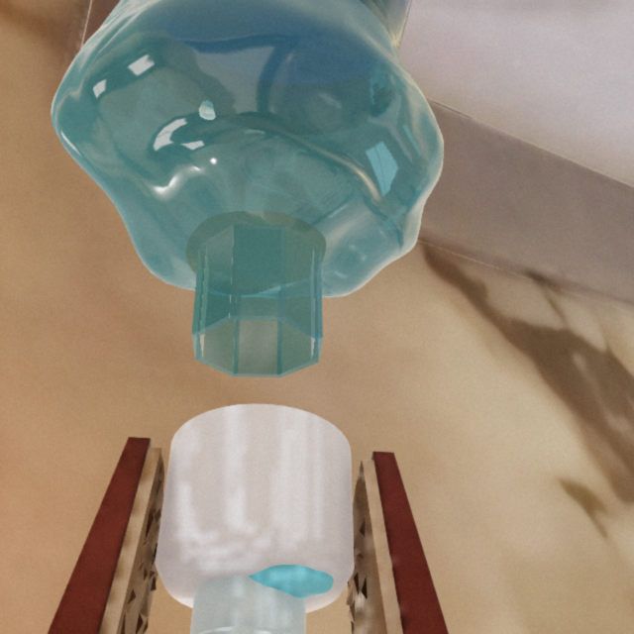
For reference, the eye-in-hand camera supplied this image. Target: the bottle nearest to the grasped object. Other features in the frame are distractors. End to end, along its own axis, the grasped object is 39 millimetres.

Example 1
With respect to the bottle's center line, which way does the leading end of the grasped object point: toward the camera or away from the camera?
away

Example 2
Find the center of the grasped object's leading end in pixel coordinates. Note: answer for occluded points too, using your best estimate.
[261, 454]

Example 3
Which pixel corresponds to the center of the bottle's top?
[257, 348]

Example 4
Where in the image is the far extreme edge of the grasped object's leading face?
[259, 497]

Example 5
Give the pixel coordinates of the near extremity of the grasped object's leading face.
[263, 403]

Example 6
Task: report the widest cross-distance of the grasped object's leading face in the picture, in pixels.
179 px

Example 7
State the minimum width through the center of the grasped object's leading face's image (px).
93 px

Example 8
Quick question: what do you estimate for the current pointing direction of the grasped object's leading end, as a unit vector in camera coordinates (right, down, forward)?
[0.00, -0.75, 0.66]

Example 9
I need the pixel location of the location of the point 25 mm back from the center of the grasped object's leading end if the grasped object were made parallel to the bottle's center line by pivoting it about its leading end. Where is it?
[257, 608]

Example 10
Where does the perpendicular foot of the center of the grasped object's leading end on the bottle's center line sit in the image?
[254, 455]

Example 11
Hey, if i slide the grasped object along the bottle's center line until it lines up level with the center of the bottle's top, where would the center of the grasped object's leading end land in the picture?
[263, 348]
